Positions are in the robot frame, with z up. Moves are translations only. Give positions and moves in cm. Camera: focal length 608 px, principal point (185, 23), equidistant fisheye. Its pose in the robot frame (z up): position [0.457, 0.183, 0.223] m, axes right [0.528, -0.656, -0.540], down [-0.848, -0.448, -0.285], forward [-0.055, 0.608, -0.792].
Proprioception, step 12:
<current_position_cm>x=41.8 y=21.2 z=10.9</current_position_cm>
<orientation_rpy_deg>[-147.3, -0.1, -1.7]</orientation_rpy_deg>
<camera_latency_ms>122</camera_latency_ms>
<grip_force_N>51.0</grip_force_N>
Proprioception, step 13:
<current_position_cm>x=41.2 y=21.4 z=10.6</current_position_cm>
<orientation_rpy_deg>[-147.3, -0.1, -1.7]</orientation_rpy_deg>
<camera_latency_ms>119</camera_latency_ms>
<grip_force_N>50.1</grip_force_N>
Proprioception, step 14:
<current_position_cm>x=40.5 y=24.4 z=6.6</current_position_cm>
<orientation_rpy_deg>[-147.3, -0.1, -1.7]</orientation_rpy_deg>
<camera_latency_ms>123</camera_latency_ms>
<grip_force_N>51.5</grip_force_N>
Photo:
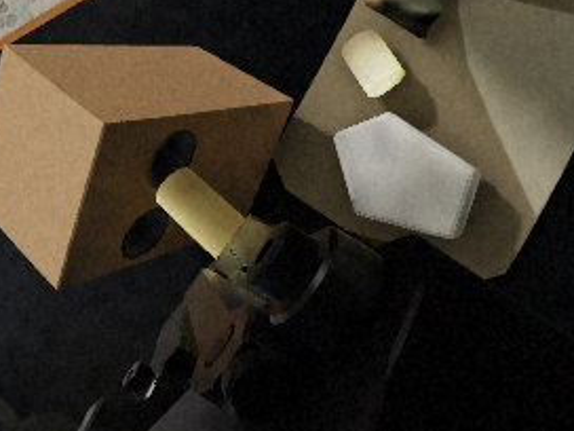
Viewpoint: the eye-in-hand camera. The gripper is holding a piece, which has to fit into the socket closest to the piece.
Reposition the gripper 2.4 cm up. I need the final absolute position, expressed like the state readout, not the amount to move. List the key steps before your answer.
Now at x=40.5 y=24.4 z=6.6
Move by x=0.0 y=0.0 z=2.4
x: 40.5 + 0.0 = 40.5
y: 24.4 + 0.0 = 24.4
z: 6.6 + 2.4 = 9.0
Final answer: x=40.5 y=24.4 z=9.0
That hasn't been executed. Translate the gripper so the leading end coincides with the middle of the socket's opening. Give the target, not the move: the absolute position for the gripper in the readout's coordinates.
x=41.0 y=25.1 z=6.4
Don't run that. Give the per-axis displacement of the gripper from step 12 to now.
x=-1.3 y=3.2 z=-4.3
